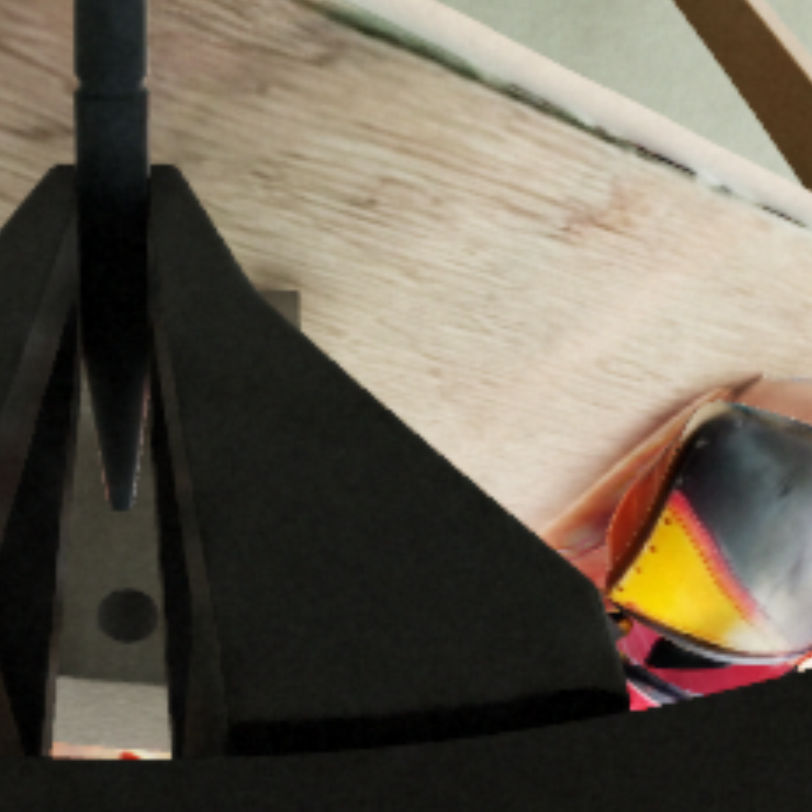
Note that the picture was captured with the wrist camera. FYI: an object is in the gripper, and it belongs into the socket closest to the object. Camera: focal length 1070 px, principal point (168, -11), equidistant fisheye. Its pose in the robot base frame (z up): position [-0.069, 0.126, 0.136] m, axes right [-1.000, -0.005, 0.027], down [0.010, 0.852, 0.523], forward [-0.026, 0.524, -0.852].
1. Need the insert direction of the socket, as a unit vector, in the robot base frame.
[0.00, 1.00, 0.00]

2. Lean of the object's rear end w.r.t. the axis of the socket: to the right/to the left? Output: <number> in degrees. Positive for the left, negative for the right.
-1

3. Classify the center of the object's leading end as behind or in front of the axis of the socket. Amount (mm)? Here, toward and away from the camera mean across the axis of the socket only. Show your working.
Leading end at (121, 504), socket at (127, 615)
Gap along the axis ≈ 32.9 mm
Pushed straight in, it lands at (127, 615)
Its miss has a component of 0.3 px toward the viewer
Scale that way ≈ 5.99 px/mm
Offset = 0.3 / 5.99 = 0.1 mm
Answer: in front, 0.1 mm

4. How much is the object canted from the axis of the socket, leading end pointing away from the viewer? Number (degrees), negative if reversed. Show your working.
Leading end at (121, 504)
50 mm back along its center line: (112, 110)
If it were straight, that would be at (106, 206)
The difference has a component of 121.9 px away from the viewer
At about 6.84 px/mm, that's 121.9 / 6.84 = 17.8 mm
Its rear end leans asin(17.8 / 50) = 21° that way, so its leading end points toward the viewer
Answer: -21

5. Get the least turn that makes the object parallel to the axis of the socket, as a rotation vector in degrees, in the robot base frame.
[-21, 0, 0]

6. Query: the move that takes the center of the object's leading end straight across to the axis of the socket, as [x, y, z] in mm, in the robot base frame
[0.0, 0.0, -0.1]
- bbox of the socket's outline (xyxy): [96, 588, 159, 642]
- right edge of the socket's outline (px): (159, 613)
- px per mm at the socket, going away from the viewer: 6.0
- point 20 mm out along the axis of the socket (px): (124, 552)
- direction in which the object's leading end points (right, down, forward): [0.00, 0.98, 0.18]
